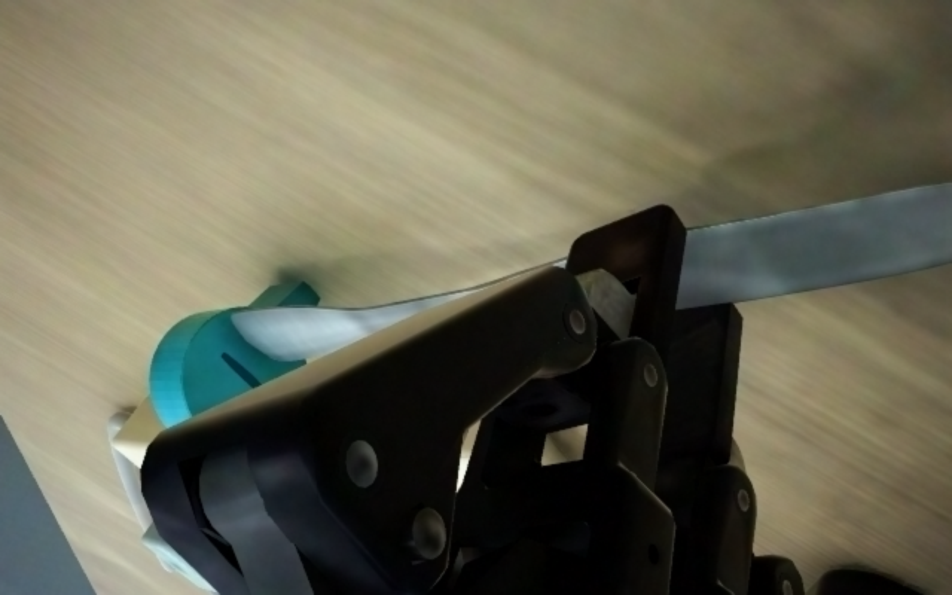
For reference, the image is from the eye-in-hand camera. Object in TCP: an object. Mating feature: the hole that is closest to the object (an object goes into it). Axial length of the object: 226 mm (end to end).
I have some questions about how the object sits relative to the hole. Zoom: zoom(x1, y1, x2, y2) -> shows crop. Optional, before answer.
zoom(180, 210, 430, 460)
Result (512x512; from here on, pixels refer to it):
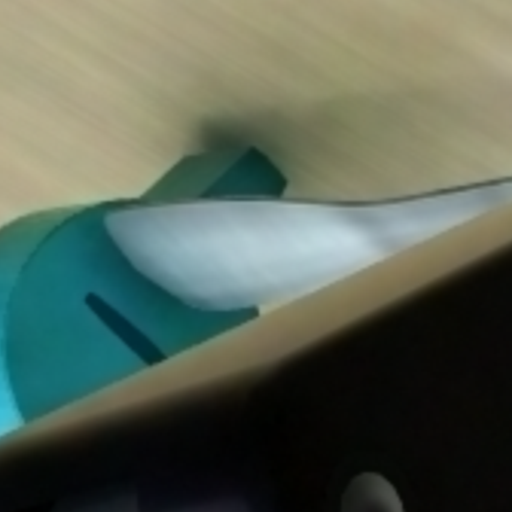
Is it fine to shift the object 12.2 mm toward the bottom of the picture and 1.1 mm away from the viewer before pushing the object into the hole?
Not yet. Tilt the object's tail end 3° toward the bottom of the picture, pivoting on its leading end. Then make that move, and push it straight in.
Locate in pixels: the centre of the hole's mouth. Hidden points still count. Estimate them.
[140, 344]
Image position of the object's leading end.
[137, 263]
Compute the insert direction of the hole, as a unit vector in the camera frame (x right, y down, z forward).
[-0.69, 0.07, 0.72]
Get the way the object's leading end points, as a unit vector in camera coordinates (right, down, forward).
[-0.71, 0.12, 0.70]
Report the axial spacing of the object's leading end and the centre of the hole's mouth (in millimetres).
2.0
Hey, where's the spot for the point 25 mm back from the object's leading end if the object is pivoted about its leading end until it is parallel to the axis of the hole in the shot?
[229, 256]
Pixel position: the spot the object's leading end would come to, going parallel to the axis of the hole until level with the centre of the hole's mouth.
[130, 264]
